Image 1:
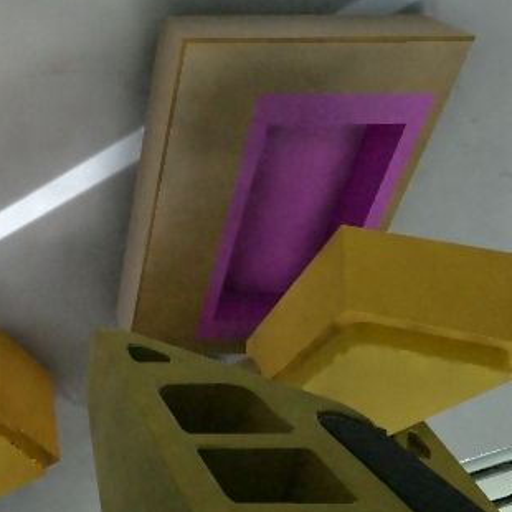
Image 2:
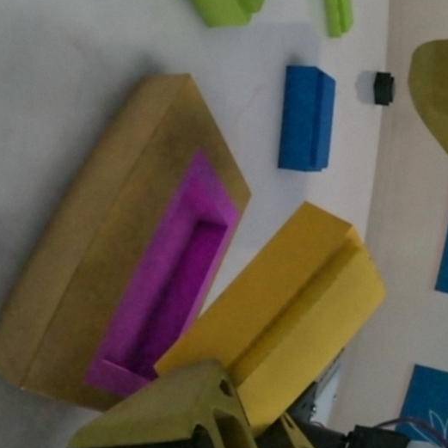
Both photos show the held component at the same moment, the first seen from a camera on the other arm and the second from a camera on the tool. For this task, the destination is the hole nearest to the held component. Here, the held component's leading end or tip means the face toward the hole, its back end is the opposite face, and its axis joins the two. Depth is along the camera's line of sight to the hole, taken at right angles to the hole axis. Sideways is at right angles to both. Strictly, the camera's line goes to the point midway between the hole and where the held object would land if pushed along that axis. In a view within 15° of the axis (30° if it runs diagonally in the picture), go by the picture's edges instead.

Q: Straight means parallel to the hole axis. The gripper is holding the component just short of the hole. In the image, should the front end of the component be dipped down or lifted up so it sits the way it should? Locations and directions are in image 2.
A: down
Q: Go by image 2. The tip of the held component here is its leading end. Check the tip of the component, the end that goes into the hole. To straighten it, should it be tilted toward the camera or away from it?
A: Toward the camera
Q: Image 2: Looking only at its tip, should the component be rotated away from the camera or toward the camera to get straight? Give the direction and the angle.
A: Toward the camera, 22°
